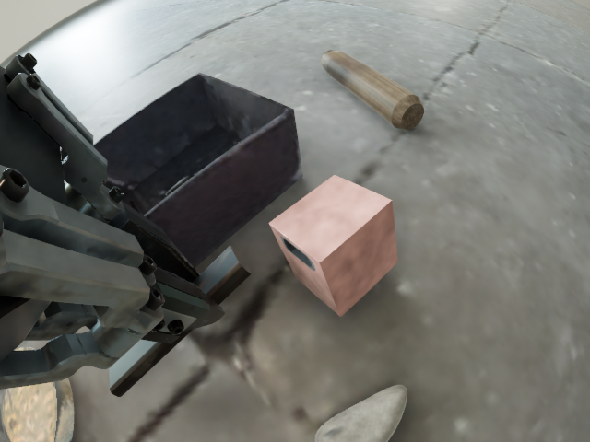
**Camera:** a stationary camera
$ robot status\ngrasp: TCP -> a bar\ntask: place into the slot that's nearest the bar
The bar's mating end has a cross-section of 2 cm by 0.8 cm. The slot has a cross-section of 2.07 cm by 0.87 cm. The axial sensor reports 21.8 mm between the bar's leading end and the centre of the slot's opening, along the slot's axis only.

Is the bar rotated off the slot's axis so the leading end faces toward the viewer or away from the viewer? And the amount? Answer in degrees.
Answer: 14° toward
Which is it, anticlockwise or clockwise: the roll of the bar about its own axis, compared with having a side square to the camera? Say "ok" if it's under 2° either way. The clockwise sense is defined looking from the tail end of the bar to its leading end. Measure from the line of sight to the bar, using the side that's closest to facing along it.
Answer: Clockwise
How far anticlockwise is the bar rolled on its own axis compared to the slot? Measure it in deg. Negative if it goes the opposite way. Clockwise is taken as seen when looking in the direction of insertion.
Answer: 6
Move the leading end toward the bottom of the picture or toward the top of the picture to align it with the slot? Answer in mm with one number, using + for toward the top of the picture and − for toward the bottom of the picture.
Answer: -13.5
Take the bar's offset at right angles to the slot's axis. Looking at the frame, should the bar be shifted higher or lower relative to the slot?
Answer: Lower
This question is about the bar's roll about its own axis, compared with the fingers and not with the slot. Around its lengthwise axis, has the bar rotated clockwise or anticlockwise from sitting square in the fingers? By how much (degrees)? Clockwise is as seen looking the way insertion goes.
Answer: 25° anticlockwise
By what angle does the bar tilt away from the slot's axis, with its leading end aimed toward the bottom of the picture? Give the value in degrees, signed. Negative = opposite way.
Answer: -6
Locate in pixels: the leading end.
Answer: [240, 258]
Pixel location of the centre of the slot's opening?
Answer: [297, 253]
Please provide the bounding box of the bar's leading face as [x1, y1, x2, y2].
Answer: [230, 245, 251, 273]
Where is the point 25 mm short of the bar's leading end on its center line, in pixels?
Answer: [202, 295]
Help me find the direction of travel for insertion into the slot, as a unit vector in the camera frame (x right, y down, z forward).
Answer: [0.76, -0.58, 0.30]
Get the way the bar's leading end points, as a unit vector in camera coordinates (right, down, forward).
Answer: [0.72, -0.69, 0.06]
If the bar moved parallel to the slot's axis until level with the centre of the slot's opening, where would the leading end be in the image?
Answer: [278, 230]
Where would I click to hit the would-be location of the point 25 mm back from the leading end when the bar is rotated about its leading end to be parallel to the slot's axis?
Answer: [195, 292]
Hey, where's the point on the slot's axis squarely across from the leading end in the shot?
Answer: [259, 283]
